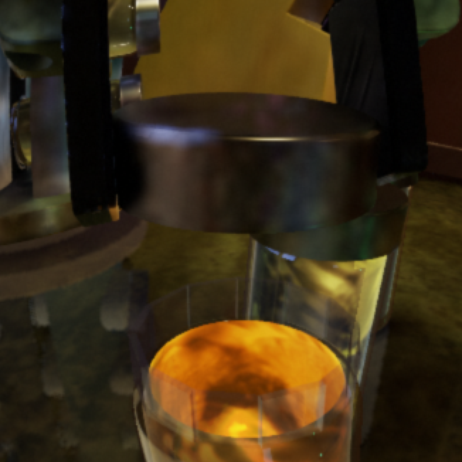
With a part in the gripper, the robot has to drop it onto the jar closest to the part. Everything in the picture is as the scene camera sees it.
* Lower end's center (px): (244, 185)
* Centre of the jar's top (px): (245, 326)
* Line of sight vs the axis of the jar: 59 degrees
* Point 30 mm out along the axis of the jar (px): (256, 148)
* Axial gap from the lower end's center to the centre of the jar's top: 20.9 mm
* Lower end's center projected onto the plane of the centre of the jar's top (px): (238, 294)
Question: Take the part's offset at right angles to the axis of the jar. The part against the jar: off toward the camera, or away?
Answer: away
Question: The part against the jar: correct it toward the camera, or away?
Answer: toward the camera
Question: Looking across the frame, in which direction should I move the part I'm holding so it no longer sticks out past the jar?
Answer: To the right.
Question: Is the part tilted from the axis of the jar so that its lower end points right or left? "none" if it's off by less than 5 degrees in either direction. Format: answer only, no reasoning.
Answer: none
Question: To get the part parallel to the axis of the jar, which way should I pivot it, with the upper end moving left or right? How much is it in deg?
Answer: 1 degree right
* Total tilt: 1 degree
